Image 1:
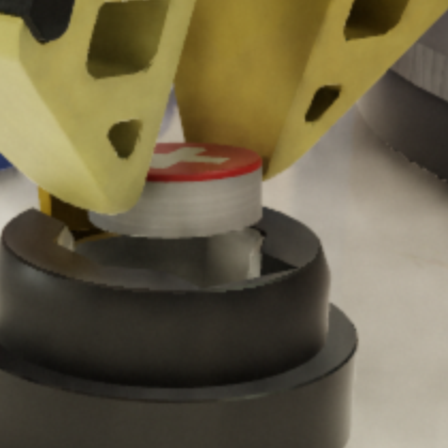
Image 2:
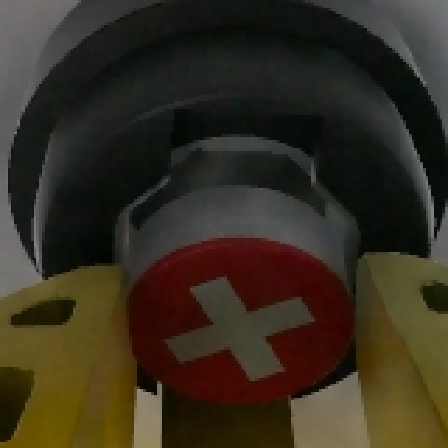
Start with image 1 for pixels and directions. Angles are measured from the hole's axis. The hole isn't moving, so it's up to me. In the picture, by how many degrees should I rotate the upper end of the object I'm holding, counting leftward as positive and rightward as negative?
-3.2°
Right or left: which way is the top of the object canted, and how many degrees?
Left, 3.2 degrees
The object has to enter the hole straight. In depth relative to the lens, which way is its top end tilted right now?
Away from the lens
